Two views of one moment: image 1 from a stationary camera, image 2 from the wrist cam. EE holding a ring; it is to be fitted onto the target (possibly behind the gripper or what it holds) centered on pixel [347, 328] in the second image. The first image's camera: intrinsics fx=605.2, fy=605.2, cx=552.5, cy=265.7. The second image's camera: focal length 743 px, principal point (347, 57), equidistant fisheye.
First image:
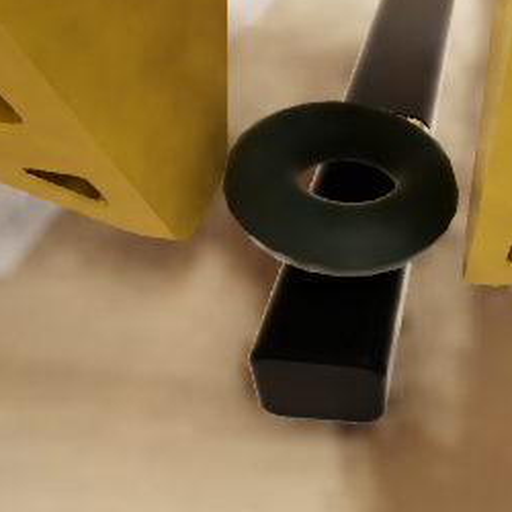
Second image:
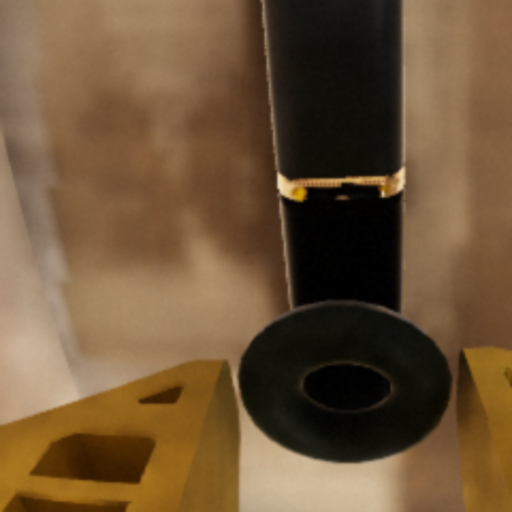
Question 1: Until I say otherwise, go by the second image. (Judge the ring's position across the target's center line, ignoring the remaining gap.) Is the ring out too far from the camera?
Yes
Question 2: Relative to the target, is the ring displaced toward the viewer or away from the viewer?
Away from the viewer
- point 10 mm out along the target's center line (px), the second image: (348, 384)
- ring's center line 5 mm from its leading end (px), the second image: (346, 398)
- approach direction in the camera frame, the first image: [-0.23, 0.66, 0.72]
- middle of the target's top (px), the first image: (356, 212)
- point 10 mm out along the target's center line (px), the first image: (355, 151)
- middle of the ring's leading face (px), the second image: (345, 370)
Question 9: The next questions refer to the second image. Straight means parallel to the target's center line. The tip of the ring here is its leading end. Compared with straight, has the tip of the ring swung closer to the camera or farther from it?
farther
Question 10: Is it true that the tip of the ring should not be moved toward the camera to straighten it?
No
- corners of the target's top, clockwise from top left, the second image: (280, 183), (400, 179), (397, 432), (306, 435)
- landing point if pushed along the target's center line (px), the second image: (344, 345)
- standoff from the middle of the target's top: 4.6 mm
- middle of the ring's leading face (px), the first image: (347, 202)
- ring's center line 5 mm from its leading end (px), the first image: (347, 170)
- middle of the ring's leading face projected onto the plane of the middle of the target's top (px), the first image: (348, 229)
